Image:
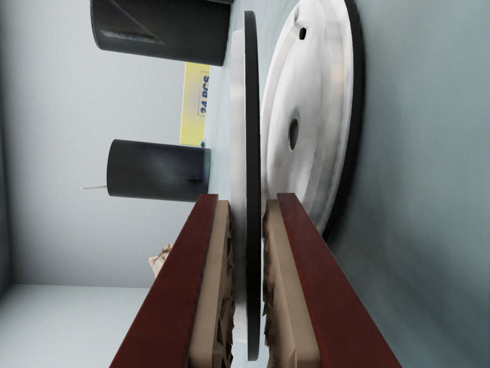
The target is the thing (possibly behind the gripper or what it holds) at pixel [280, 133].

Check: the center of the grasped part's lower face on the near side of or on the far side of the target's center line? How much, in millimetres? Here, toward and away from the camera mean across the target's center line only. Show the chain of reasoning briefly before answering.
Leading end at [253, 185], target at [280, 133]
Gap along the axis ≈ 10.9 mm
Pushed straight on, it lands at [288, 188]
Its miss has a component of 13.6 px to the near side
Scale that way ≈ 0.83 px/mm
Offset = 13.6 / 0.83 = 16.4 mm
Answer: Near side, 16.4 mm
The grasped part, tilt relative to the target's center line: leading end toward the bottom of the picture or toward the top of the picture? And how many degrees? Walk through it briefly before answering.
Leading end at [253, 185]
10 mm back along its center line: [220, 185]
If it were straight, that would be at [220, 182]
The difference has a component of 3.6 px toward the bottom of the picture
At about 3.34 px/mm, that's 3.6 / 3.34 = 1.1 mm
Its back end leans asin(1.1 / 10) = 6° that way, so its leading end points toward the top of the picture
Answer: Up, 6°
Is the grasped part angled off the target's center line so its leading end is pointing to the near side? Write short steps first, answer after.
If it were straight, the grasped part would be seen about 79° from end-on
It's seen about 88° from end-on
Its back end leans 88 - 79 = 9° to the far side, so its leading end points to the near side
Answer: Yes
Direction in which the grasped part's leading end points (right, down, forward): [1.00, -0.01, 0.00]
